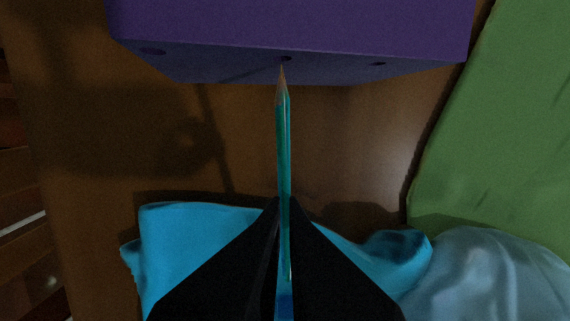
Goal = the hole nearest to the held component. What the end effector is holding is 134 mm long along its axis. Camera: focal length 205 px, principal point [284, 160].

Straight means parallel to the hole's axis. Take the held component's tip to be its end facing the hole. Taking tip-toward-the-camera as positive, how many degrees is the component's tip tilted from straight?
14 degrees
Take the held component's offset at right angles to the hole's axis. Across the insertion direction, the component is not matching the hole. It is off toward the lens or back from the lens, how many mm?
Back from the lens, 5 mm.
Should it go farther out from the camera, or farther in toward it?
Farther in toward the camera, 5 mm.
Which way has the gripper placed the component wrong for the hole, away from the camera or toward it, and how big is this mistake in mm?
Away from the camera, 5 mm.
